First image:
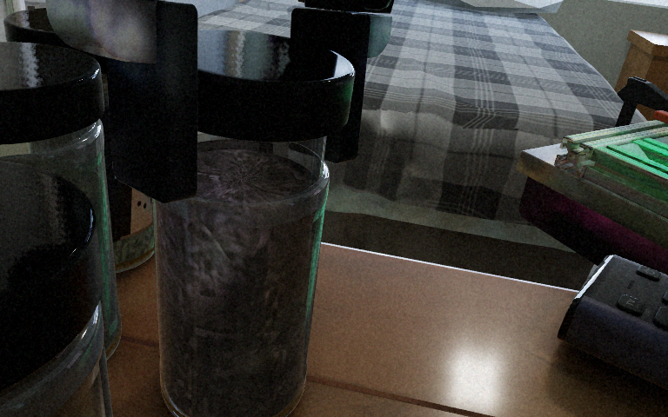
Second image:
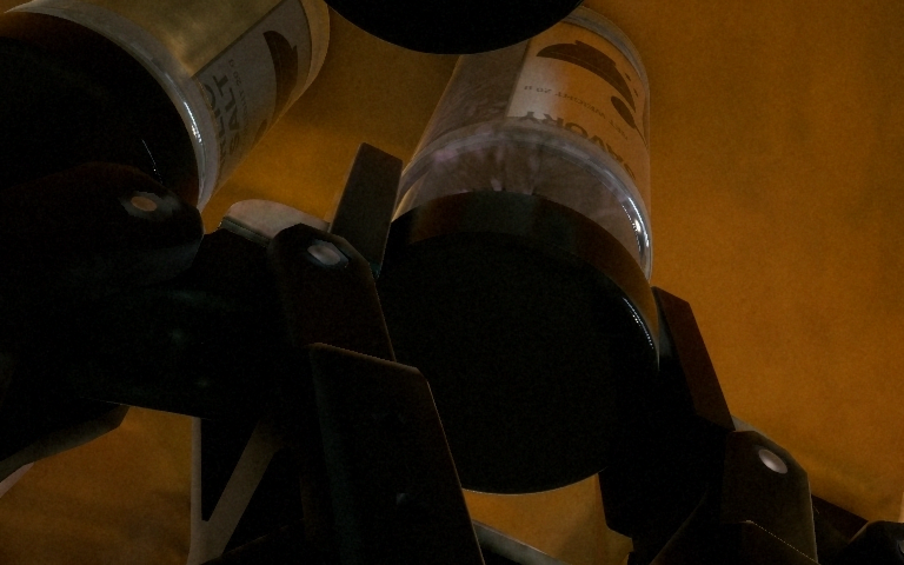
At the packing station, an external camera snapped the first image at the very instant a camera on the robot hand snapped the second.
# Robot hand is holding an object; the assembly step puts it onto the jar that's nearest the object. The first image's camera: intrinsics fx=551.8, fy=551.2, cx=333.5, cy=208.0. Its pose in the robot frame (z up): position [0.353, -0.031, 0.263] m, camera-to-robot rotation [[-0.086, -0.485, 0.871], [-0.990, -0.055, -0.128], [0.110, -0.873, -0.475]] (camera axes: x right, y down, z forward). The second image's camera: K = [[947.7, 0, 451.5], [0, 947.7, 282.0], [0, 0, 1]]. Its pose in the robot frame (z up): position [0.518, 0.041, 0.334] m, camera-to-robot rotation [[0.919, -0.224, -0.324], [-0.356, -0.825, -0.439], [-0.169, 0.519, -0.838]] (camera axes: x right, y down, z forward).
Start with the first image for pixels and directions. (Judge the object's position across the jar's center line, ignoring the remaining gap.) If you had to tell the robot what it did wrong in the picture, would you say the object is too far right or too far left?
I'd say it's too far right.
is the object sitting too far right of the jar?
yes
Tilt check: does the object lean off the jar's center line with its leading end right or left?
Left
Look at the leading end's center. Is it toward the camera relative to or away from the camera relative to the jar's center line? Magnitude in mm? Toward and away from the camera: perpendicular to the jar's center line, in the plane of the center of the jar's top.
Toward, 0.6 mm
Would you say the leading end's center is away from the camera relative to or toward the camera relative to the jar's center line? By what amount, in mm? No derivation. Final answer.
Toward, 0.6 mm
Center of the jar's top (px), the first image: (242, 161)
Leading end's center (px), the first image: (252, 104)
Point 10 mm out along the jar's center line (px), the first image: (243, 123)
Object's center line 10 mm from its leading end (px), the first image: (255, 62)
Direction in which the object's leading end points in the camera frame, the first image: [-0.15, 0.87, 0.47]
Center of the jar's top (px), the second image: (511, 264)
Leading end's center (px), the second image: (499, 327)
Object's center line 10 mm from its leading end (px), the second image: (491, 369)
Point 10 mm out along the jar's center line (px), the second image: (503, 297)
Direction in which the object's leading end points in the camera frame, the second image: [0.16, -0.55, 0.82]
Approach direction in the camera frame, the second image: [0.17, -0.52, 0.84]
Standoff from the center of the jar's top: 14.9 mm
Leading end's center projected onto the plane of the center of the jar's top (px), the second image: (511, 274)
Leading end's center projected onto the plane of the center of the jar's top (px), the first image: (249, 163)
